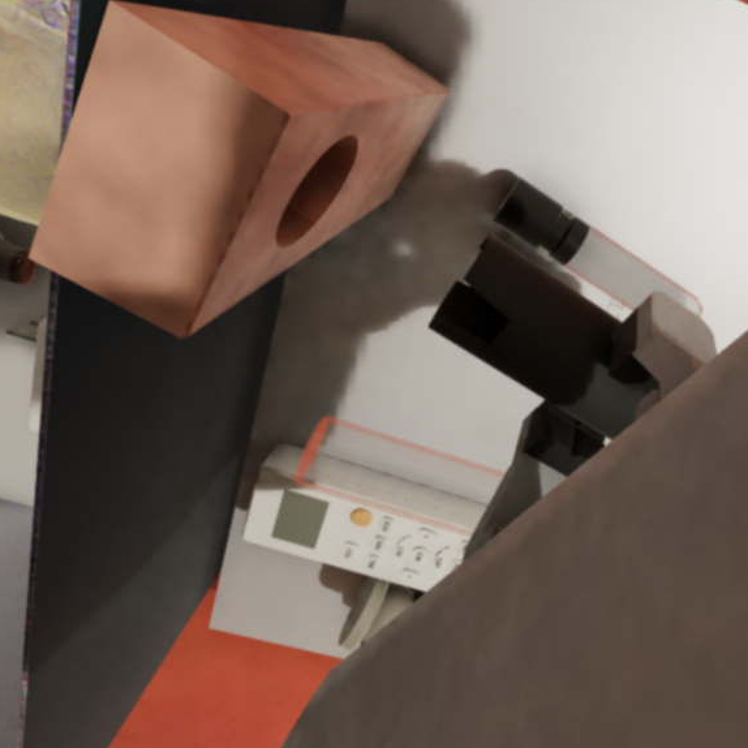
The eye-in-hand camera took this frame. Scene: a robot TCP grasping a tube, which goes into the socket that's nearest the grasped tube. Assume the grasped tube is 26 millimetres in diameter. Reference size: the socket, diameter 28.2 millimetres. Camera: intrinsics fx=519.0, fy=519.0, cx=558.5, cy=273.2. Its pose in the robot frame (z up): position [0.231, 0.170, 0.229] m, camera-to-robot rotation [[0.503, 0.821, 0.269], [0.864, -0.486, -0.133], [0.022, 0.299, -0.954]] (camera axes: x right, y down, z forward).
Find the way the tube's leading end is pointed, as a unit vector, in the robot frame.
[-0.91, -0.41, 0.00]

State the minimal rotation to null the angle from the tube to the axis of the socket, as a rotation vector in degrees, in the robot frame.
[0, 0, 1]

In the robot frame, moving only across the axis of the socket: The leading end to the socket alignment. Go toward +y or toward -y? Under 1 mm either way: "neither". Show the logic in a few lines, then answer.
Move toward the bottom of the picture ≈ -0.4 mm, along [0.41, -0.85, 0.35]
Move away from the viewer ≈ -4.2 mm, along [0.15, -0.31, -0.94]
y: -0.4 × -0.85 + -4.2 × -0.31 = 1.6 mm
Final answer: +y

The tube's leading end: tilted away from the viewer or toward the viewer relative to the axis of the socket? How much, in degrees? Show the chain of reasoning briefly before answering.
If it were straight, the tube would be seen about 92° from end-on
It's seen about 93° from end-on
Its tail end leans 93 - 92 = 1° away from the viewer, so its leading end points toward the viewer
Final answer: Toward, 1°

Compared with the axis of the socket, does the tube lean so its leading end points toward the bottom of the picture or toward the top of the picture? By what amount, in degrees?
Up, 1°

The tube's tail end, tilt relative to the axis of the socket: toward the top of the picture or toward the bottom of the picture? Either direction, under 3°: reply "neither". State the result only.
neither

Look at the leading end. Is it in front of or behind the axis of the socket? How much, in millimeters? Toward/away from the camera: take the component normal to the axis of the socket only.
Behind, 4.2 mm

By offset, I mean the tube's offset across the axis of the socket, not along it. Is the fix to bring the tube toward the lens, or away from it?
Toward the lens, 4.2 mm.

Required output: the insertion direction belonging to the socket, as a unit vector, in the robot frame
[-0.90, -0.43, 0.00]

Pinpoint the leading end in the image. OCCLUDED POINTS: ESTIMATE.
(459, 279)

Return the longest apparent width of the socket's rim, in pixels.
134 px

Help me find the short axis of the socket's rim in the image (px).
37 px

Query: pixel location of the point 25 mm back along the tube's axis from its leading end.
(547, 336)

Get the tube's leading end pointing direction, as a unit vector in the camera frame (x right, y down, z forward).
[-0.81, -0.55, -0.19]

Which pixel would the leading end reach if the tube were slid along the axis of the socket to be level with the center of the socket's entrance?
(322, 196)

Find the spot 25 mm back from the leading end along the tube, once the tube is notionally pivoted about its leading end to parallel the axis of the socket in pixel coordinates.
(548, 334)
